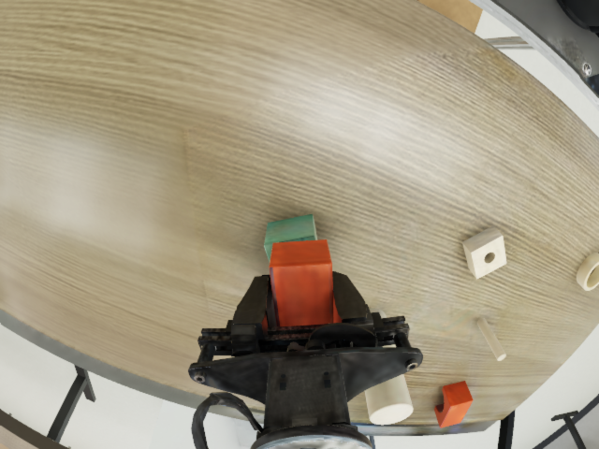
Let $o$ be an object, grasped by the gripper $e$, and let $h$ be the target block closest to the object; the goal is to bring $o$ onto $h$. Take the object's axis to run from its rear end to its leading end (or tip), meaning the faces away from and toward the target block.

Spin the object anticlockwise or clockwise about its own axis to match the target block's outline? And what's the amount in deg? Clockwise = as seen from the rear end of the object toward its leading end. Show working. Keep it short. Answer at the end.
Across its leading end, its midline runs from [277, 288] to [328, 284]
Matched to the target block, that would run from [278, 291] to [328, 281]
So it's rolled about 9° clockwise
Answer: Anticlockwise, 9 degrees

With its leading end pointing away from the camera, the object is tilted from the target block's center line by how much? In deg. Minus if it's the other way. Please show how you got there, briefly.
If it were straight, the object would be seen about 39° from end-on
It's seen about 30° from end-on
Its rear end leans 39 - 30 = 9° nearer to the camera, so its leading end points further from the camera
Answer: 9

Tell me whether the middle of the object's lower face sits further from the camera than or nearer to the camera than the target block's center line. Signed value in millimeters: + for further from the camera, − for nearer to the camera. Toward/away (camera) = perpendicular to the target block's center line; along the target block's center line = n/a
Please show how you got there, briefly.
Leading end at [303, 286], target block at [300, 280]
Gap along the axis ≈ 6.2 mm
Pushed straight on, it lands at [303, 280]
Its miss has a component of 0.4 px nearer to the camera
Scale that way ≈ 1.27 px/mm
Offset = 0.4 / 1.27 = 0.3 mm
Answer: -0.3

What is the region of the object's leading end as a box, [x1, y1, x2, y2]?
[272, 238, 330, 327]

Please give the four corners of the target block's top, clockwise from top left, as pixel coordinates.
[262, 245], [315, 235], [332, 310], [287, 318]

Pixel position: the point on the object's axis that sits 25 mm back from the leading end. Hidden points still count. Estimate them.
[304, 309]

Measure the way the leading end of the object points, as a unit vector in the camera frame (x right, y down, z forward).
[-0.01, -0.32, 0.95]

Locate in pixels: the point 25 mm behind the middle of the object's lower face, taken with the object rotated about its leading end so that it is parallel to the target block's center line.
[304, 315]
